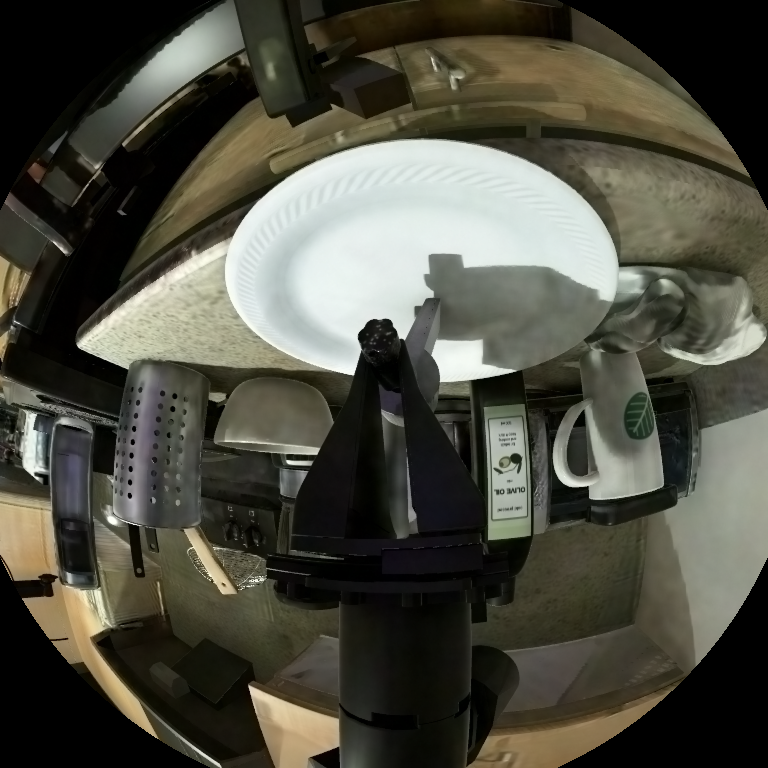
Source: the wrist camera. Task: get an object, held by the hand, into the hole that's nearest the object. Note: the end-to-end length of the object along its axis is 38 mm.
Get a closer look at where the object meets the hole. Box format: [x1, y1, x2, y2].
[340, 320, 450, 430]
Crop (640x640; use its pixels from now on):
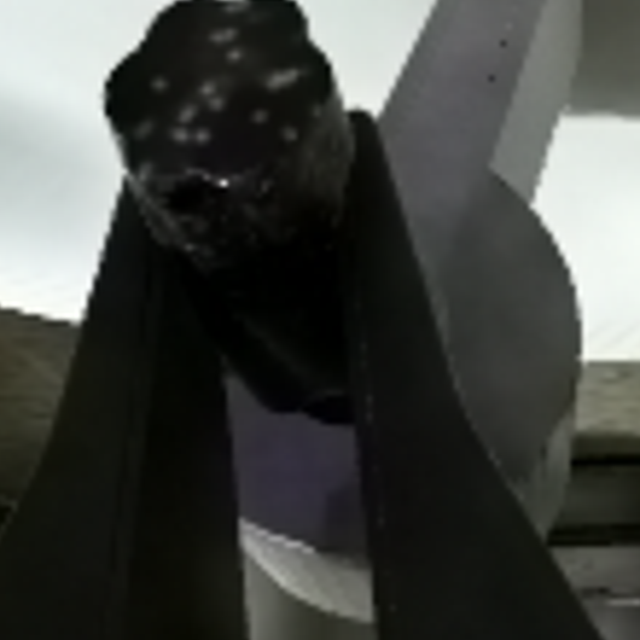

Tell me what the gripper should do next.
Swing the object's rear end 6 degrees toward the viewer, pivoting on its leading end. Move the object 0.43 cm to the right and 0.16 cm away from the viewer. Then push it straight in.

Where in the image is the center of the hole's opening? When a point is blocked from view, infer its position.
[358, 334]

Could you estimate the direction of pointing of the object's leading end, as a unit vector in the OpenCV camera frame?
[0.18, 0.39, 0.90]

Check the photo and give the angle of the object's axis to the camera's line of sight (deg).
26 degrees

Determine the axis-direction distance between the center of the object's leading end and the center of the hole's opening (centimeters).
1.11 cm

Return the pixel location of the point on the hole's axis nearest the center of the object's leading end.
[346, 293]
